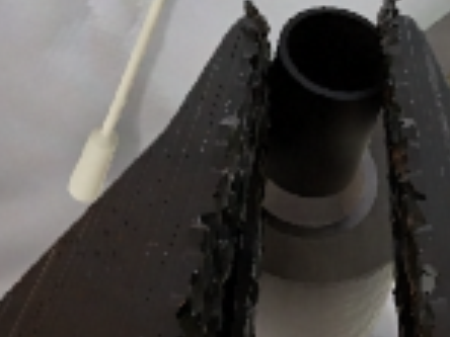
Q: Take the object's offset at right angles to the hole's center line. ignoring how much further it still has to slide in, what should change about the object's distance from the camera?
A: make it closer
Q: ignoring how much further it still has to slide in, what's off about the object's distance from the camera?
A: it's too far
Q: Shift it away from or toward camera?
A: Toward
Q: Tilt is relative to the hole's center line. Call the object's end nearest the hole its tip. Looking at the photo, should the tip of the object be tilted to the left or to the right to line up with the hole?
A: To the right.
